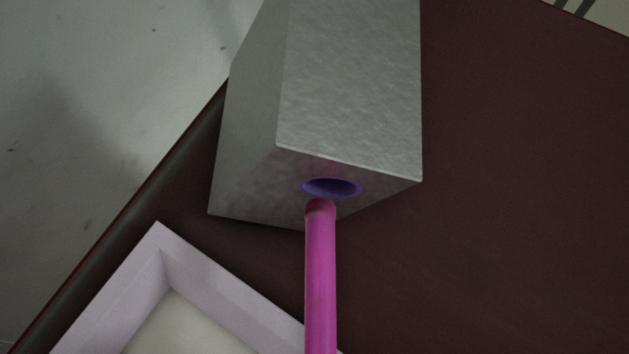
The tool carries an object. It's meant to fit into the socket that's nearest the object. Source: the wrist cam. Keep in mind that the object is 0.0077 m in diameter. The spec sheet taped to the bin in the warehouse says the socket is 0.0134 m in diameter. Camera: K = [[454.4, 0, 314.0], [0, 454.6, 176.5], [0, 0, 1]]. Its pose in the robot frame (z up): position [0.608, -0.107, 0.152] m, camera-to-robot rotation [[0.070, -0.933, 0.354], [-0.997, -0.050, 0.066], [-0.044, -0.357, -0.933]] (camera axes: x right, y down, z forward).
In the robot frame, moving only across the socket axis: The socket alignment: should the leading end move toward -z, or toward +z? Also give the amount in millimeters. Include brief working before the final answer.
Move to the right ≈ 2.2 mm, along [0.00, -1.00, -0.04]
Move away from the viewer ≈ -2.0 mm, along [0.00, 0.04, -1.00]
z: 2.2 × -0.04 + -2.0 × -1.0 = 1.9 mm
Final answer: +z, 1.9 mm

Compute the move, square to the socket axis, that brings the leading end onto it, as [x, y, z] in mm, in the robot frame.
[0.0, -2.3, 1.9]

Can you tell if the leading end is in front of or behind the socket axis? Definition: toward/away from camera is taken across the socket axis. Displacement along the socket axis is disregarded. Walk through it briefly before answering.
Leading end at [320, 201], socket at [330, 188]
Gap along the axis ≈ 3.0 mm
Pushed straight in, it lands at [320, 190]
Its miss has a component of 2.7 px away from the viewer
Scale that way ≈ 1.33 px/mm
Offset = 2.7 / 1.33 = 2.0 mm
Final answer: behind

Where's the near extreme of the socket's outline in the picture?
[331, 178]

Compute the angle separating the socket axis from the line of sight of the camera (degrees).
71°

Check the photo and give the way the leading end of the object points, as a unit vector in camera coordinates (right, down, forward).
[0.00, -0.93, 0.36]

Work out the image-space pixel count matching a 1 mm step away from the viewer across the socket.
1.4

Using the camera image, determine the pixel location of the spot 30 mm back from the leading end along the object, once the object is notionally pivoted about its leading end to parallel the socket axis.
[311, 329]

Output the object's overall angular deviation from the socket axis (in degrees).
4°
